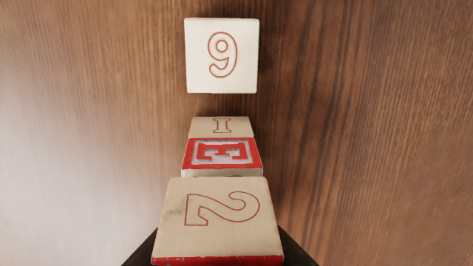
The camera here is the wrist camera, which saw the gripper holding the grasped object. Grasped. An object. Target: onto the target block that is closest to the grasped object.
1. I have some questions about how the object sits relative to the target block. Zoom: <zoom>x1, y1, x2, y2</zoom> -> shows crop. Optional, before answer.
<zoom>80, 46, 300, 266</zoom>
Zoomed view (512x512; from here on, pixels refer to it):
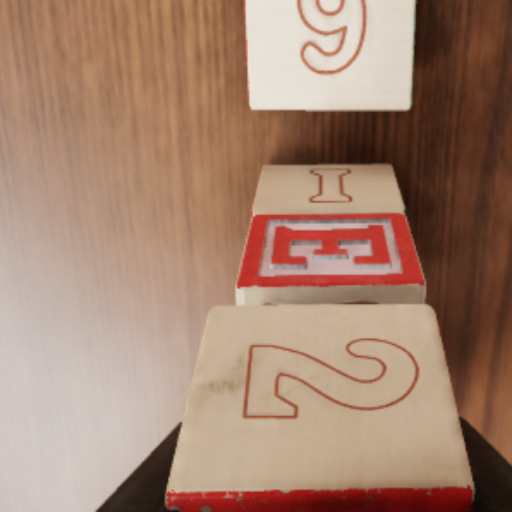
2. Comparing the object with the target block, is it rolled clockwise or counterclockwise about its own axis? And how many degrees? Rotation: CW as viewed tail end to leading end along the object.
1° clockwise
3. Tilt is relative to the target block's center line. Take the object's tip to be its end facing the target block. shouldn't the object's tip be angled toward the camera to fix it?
no
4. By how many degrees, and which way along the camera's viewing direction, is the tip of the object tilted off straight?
7° toward the camera
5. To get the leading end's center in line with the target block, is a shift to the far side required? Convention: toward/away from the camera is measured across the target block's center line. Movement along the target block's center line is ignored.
Yes
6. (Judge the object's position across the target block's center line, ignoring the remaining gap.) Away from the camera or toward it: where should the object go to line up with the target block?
Away from it
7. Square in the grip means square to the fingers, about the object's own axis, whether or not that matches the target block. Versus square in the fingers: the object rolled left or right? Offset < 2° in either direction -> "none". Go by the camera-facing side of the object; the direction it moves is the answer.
none
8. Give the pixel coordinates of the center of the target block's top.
(331, 368)
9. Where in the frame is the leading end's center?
(322, 387)
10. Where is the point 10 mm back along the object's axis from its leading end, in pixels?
(322, 441)
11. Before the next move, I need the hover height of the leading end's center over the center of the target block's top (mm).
11
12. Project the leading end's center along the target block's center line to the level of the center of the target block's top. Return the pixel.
(322, 344)
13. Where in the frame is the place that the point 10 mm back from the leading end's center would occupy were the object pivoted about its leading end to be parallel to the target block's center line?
(322, 433)
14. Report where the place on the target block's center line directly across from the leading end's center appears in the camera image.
(333, 413)
